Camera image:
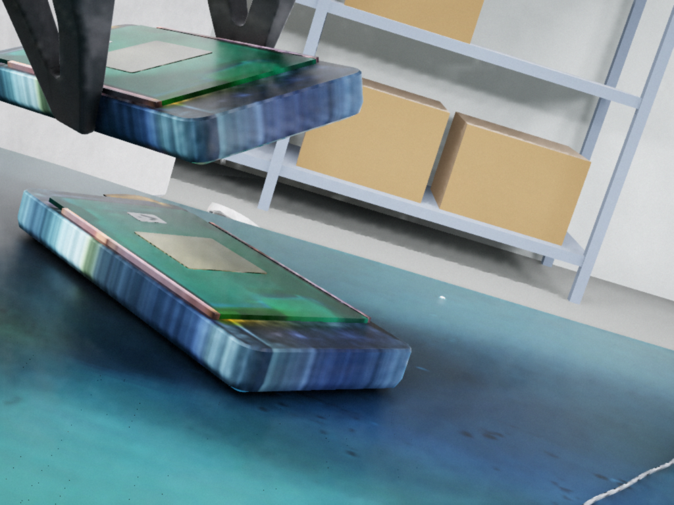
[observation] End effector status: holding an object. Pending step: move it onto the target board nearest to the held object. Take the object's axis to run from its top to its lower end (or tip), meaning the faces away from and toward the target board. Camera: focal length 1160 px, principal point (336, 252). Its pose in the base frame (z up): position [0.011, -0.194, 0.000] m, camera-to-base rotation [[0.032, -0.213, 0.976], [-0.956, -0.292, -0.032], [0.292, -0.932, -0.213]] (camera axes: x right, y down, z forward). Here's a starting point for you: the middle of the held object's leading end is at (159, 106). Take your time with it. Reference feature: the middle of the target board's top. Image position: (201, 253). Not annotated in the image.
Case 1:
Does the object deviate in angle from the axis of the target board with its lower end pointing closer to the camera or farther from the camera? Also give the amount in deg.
farther, 9 degrees
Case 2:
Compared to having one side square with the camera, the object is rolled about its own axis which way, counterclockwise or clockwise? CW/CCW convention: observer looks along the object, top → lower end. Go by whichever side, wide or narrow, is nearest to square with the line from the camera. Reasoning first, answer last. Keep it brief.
Across its lower end, its midline runs from (74, 130) to (235, 85)
Square to the camera, that would run from (60, 117) to (256, 96)
So it's rolled about 33° counterclockwise
Final answer: counterclockwise
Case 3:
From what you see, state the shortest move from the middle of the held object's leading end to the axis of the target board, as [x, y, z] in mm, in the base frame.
[-18.0, -23.8, 0.0]
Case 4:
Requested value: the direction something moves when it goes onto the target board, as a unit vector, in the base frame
[0.00, 0.00, -1.00]
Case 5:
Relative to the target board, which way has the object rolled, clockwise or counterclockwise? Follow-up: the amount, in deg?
counterclockwise, 2 degrees
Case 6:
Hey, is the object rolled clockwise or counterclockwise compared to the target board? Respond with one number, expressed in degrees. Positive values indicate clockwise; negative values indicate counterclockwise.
-2
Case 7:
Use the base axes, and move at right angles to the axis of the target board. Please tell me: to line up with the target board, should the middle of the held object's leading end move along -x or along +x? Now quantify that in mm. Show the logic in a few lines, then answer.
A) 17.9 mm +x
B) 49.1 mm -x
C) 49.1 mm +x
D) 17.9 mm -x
Move right ≈ 21.5 mm, along [0.12, -0.99, 0.00]
Move farther from the camera ≈ -20.7 mm, along [0.99, 0.12, 0.00]
x: 21.5 × 0.12 + -20.7 × 0.99 = -17.9 mm
Final answer: D
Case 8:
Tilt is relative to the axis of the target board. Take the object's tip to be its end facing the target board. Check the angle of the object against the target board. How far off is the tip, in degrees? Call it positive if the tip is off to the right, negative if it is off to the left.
+21°
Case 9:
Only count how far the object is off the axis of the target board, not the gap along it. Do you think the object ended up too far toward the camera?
No
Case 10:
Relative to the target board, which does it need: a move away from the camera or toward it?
toward
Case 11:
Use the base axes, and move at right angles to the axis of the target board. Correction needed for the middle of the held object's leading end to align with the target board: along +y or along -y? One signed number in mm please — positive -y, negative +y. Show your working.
Move right ≈ 21.5 mm, along [0.12, -0.99, 0.00]
Move farther from the camera ≈ -20.7 mm, along [0.99, 0.12, 0.00]
y: 21.5 × -0.99 + -20.7 × 0.12 = -23.8 mm
Final answer: +23.8
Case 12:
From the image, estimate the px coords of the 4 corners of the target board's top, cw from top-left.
(39, 193), (191, 209), (374, 318), (215, 313)
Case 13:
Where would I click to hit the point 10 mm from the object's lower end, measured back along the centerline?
(154, 71)
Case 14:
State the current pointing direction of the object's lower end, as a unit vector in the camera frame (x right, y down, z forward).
[0.06, 0.92, 0.39]
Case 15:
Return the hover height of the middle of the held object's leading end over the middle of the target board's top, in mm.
31.8 mm
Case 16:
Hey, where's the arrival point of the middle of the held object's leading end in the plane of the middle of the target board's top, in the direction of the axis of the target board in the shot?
(129, 215)
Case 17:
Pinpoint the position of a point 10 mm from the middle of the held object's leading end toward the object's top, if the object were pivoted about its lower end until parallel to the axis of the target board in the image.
(168, 71)
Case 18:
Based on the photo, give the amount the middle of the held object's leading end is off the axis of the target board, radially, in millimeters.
29.8 mm
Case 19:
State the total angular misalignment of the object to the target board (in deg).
23 degrees
